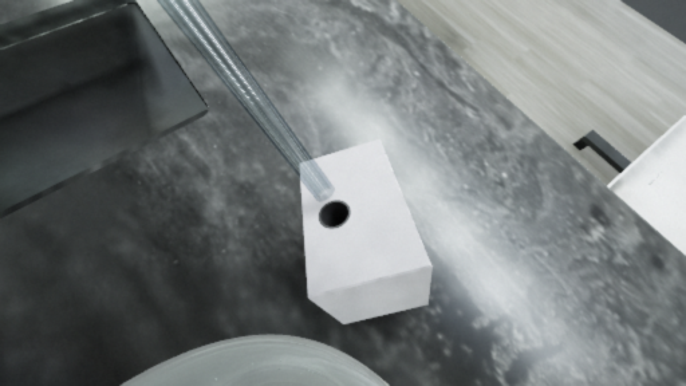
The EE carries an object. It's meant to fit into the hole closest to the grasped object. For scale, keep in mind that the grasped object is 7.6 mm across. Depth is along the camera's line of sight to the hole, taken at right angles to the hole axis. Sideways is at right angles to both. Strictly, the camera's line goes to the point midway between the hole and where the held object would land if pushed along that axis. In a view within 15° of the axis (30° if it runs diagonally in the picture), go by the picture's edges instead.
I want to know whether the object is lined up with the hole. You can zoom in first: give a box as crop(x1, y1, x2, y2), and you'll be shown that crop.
crop(270, 120, 410, 260)
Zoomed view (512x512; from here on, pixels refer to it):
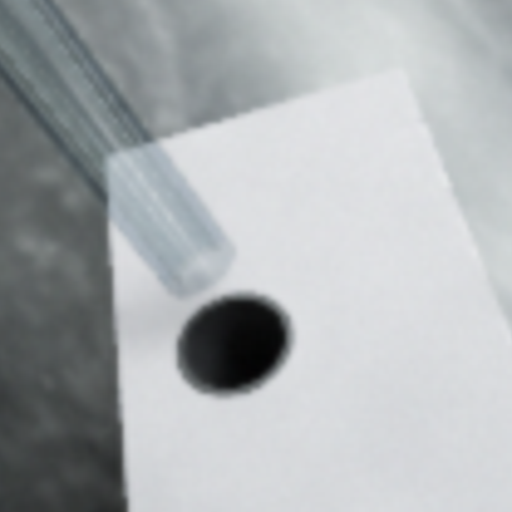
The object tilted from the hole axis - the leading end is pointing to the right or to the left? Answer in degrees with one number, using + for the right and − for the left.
9.3
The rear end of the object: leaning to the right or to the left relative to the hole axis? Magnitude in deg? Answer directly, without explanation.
9.3 degrees left
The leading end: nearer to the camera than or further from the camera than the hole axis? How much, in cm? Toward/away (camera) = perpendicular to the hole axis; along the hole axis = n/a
0.63 cm further
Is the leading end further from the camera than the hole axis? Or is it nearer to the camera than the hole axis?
Further
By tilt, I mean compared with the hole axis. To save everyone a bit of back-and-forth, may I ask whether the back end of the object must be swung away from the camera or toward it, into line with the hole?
Toward
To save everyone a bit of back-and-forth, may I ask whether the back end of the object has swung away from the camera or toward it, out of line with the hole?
Away
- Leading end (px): (203, 271)
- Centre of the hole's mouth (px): (234, 342)
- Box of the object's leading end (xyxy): [170, 243, 237, 300]
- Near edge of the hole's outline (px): (254, 382)
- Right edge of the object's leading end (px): (236, 248)
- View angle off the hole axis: 36.2 degrees
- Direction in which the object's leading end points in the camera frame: [0.50, 0.71, 0.49]
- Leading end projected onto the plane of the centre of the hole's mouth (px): (215, 293)
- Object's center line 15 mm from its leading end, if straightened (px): (149, 163)
